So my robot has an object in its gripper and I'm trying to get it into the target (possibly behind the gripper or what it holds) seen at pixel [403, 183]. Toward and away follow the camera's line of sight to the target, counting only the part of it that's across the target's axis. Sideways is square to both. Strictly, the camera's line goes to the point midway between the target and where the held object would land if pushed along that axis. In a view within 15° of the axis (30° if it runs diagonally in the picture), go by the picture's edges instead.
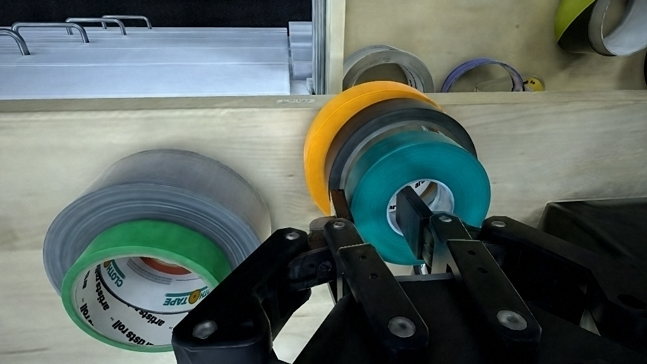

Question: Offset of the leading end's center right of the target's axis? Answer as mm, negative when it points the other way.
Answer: 0.0
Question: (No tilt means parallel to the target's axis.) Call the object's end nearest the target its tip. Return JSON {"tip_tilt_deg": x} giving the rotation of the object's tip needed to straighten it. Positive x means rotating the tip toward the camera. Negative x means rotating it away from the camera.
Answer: {"tip_tilt_deg": 4}
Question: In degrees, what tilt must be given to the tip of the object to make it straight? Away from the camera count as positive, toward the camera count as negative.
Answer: -4°
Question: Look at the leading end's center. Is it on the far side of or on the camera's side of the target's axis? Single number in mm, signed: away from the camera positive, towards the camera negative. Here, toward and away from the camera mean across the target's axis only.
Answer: -5.2
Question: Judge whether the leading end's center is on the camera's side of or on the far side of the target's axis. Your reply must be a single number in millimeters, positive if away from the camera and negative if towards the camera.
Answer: -5.2
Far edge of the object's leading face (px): (436,234)
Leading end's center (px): (408,192)
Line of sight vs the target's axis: 35 deg
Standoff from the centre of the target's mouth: 17.3 mm
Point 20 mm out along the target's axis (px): (414,200)
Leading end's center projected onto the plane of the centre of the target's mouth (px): (399,177)
